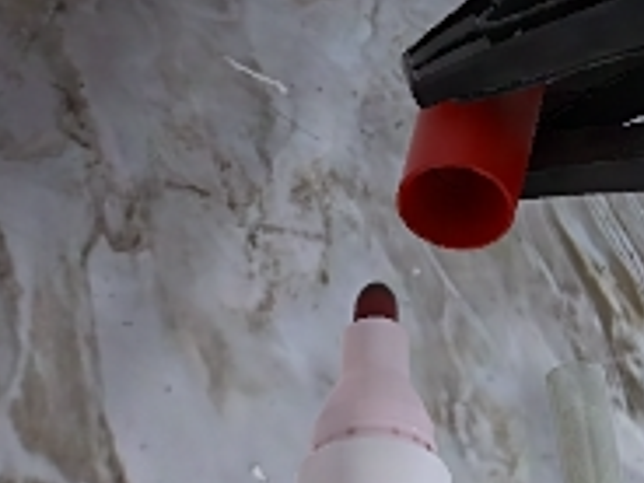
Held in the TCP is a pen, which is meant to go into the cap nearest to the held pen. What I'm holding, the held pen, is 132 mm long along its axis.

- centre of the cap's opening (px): (455, 207)
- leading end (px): (376, 284)
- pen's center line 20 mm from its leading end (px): (373, 426)
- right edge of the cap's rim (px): (505, 220)
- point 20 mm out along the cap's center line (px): (432, 305)
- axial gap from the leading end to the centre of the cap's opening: 26 mm
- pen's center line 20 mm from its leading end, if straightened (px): (342, 412)
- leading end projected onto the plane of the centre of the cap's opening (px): (413, 154)
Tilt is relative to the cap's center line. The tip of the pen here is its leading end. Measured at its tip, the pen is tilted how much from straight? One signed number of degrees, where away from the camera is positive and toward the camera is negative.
-4°
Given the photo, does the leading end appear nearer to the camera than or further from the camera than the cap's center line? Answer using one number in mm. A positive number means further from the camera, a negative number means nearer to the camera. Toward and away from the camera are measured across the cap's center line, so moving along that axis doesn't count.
-7
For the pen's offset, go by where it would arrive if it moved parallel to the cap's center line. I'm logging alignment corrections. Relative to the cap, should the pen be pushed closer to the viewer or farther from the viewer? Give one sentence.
It should be pushed farther from the viewer.
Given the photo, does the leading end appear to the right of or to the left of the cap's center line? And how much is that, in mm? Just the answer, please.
left, 7 mm
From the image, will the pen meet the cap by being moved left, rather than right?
No
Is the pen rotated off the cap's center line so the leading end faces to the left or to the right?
left
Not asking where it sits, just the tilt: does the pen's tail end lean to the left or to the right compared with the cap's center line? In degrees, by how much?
right, 10°
